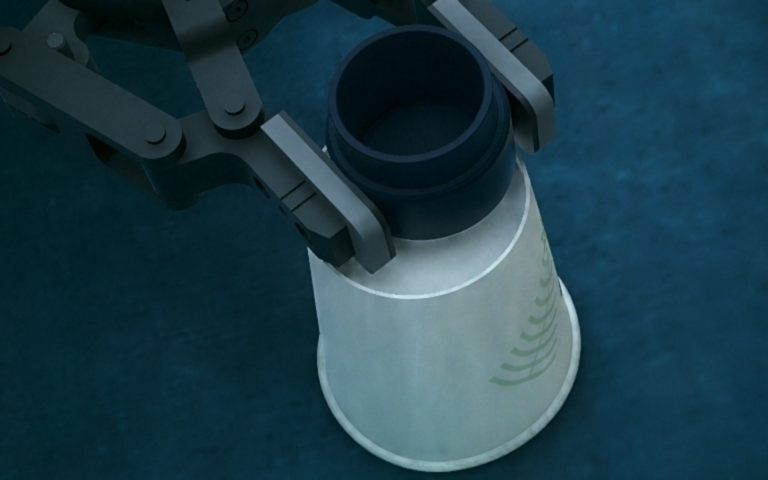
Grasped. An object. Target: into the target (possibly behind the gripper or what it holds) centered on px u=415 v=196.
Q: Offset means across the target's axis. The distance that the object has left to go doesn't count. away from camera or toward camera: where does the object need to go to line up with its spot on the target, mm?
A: toward camera, 4 mm
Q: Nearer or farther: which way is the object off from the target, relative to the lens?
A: Farther
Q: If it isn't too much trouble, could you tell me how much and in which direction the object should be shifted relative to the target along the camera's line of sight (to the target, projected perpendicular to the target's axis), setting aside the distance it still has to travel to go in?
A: 4 mm toward the camera
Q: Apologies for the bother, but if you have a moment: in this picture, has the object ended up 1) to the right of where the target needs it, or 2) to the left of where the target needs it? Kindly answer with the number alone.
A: 1
